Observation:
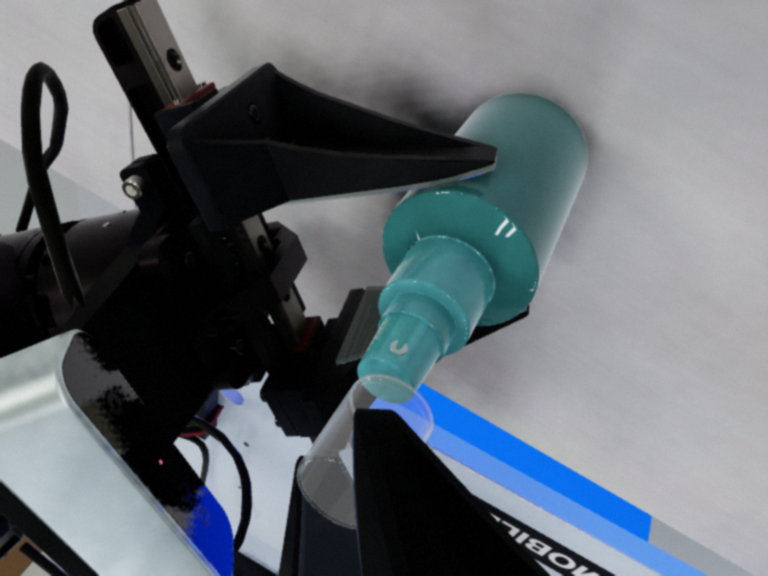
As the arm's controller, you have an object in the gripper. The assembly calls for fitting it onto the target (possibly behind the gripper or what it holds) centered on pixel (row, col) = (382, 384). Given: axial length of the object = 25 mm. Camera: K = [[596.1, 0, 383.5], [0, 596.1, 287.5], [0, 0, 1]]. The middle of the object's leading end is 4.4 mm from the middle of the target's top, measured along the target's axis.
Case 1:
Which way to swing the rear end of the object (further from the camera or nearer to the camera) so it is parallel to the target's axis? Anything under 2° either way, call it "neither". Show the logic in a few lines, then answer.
If it were straight, the object would be seen about 57° from end-on
It's seen about 49° from end-on
Its rear end leans 57 - 49 = 8° nearer to the camera, so its leading end points further from the camera
Answer: further

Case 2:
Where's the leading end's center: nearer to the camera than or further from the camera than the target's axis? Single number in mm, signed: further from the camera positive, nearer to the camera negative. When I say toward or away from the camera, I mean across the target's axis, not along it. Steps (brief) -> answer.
Leading end at [391, 410], target at [384, 382]
Gap along the axis ≈ 4.4 mm
Pushed straight on, it lands at [398, 396]
Its miss has a component of 4.7 px further from the camera
Scale that way ≈ 2.49 px/mm
Offset = 4.7 / 2.49 = 1.9 mm
Answer: 1.9

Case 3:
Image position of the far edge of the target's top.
[376, 398]

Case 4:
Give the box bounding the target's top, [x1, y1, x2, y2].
[356, 359, 413, 405]

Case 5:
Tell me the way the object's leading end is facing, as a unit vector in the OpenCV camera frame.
[0.41, -0.49, 0.77]

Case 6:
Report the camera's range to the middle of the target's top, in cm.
13.8 cm

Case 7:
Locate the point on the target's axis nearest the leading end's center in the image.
[376, 396]

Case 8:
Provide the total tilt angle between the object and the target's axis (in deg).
9
